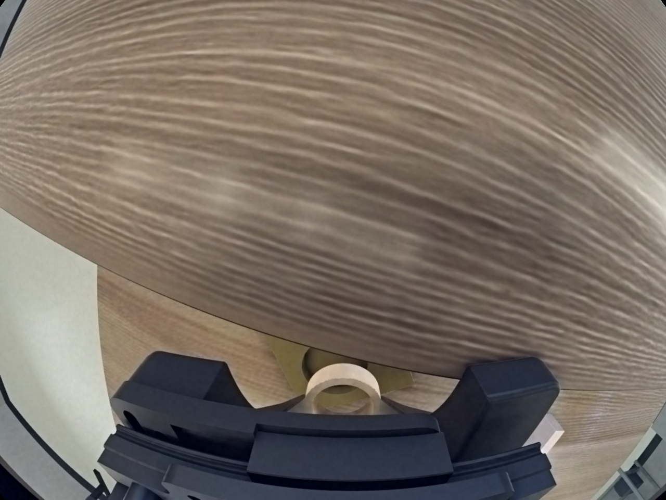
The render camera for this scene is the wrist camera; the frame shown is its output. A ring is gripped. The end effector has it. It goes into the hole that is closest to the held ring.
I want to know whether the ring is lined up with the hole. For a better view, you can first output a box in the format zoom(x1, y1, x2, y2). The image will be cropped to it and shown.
zoom(260, 300, 400, 440)
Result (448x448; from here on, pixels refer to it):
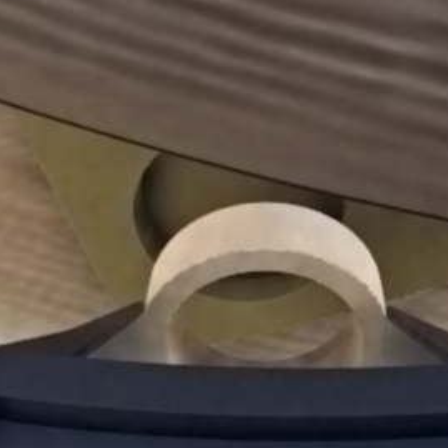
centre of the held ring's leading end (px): [265, 295]
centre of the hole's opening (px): [238, 219]
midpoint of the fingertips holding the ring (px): [257, 325]
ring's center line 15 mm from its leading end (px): [264, 346]
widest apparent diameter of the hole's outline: 213 px
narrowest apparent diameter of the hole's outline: 172 px
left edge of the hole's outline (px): [133, 203]
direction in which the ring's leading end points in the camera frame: [0.04, -0.15, 0.99]
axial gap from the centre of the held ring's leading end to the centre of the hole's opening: 34.8 mm
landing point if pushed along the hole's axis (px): [275, 199]
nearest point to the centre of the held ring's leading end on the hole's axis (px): [221, 316]
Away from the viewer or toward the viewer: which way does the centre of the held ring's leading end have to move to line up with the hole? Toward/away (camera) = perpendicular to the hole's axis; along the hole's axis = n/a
away
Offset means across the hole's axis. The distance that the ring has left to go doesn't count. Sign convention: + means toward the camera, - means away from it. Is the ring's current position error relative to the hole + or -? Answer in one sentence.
The error is +.
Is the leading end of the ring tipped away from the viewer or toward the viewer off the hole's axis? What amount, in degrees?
away, 1 deg
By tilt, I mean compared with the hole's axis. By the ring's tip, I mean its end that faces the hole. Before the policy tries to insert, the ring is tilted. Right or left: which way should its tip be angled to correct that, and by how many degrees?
Right, 3 degrees
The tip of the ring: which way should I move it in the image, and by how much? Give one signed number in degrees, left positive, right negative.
-3°
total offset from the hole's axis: 9.8 mm
